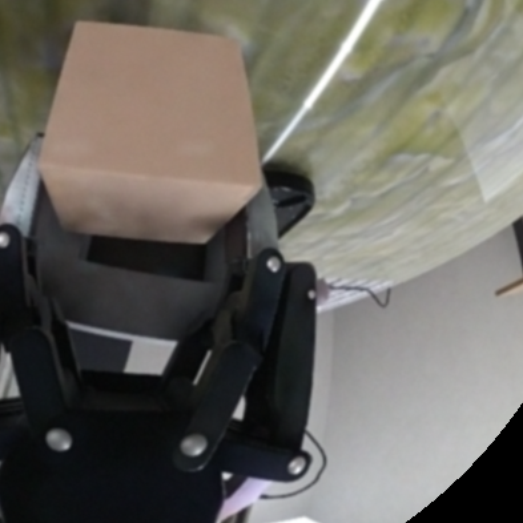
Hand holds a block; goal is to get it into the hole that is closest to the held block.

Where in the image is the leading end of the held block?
(139, 175)

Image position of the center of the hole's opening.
(162, 208)

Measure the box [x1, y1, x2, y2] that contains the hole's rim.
[77, 141, 230, 284]

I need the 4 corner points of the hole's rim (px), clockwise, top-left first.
(108, 141), (230, 164), (224, 284), (77, 259)

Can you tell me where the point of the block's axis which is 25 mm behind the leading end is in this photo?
(145, 148)

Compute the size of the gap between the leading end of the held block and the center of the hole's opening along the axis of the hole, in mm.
4

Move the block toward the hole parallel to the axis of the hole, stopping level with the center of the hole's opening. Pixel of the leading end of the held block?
(138, 180)

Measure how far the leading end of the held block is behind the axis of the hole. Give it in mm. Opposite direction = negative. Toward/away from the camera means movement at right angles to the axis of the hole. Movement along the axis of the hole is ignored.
11

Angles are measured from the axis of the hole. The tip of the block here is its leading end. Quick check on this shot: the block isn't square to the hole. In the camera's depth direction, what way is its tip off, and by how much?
Away from the camera, 5°

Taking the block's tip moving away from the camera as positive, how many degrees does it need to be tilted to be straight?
-5°

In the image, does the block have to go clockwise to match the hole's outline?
Yes.

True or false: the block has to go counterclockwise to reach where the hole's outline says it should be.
False.

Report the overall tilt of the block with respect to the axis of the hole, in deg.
5
